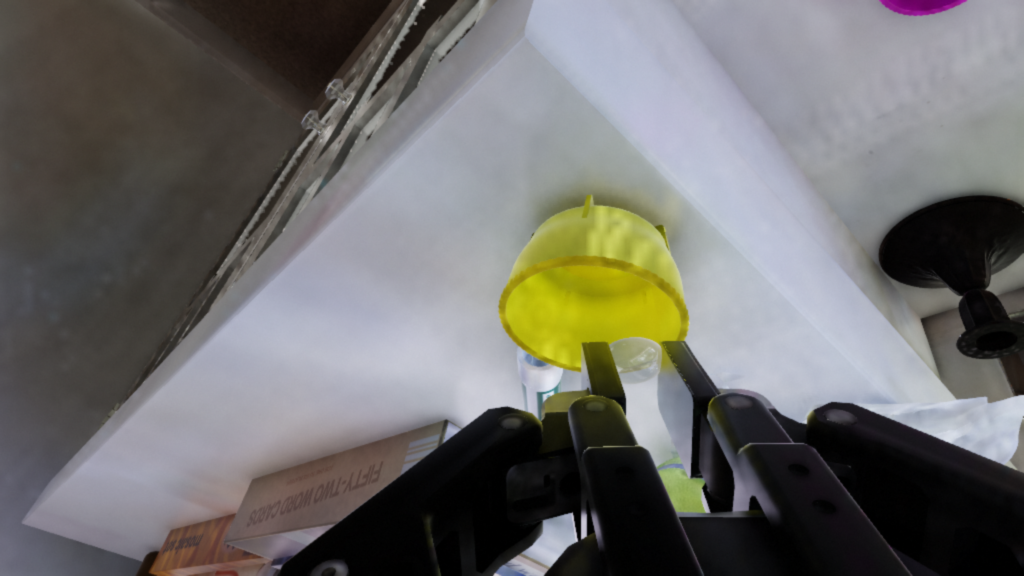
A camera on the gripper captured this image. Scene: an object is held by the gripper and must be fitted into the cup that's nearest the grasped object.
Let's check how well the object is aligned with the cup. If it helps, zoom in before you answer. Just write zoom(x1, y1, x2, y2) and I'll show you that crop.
zoom(410, 0, 890, 480)
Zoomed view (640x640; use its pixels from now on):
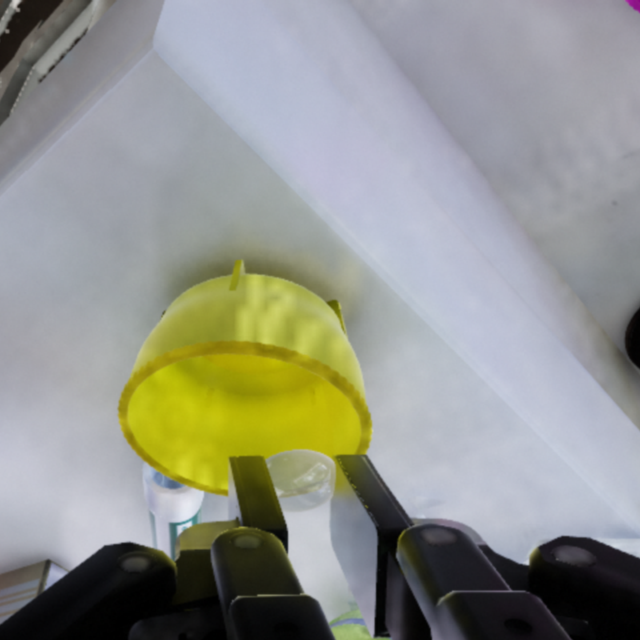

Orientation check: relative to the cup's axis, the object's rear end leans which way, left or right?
right

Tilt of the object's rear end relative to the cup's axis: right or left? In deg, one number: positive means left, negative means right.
-9.8

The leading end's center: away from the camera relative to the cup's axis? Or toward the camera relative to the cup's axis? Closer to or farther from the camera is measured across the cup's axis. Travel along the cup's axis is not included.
toward

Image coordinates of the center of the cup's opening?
(240, 432)

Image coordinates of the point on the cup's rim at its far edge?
(238, 494)

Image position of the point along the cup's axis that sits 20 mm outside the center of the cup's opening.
(233, 506)

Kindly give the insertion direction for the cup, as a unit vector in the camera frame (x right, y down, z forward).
[0.17, -0.76, 0.62]

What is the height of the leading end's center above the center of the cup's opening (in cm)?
1.1

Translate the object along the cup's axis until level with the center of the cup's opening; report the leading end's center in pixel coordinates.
(296, 430)

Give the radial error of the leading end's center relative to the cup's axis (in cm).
1.3
